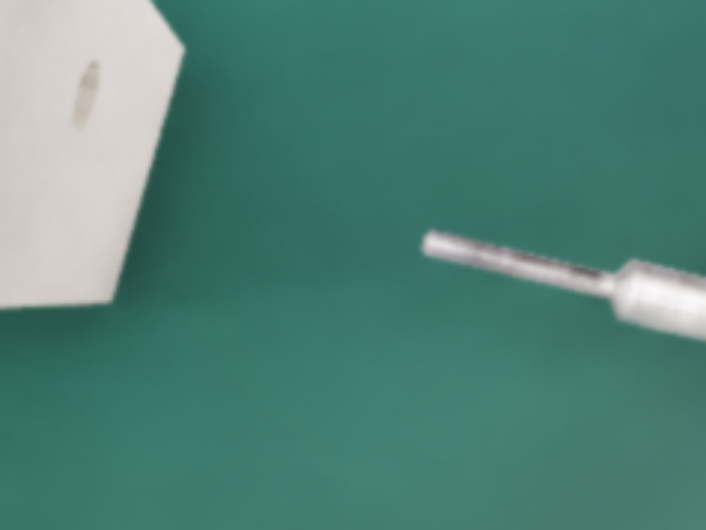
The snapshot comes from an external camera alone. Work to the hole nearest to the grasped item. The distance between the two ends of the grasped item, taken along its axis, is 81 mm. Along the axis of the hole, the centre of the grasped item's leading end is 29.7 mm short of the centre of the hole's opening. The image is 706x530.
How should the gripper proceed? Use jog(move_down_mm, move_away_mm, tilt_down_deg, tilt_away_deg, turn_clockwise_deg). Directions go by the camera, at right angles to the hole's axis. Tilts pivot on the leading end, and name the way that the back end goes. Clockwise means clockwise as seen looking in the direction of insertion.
jog(-4.9, -0.2, 1, 1, 0)
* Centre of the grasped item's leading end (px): (423, 241)
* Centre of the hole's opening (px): (86, 96)
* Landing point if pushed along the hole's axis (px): (71, 153)
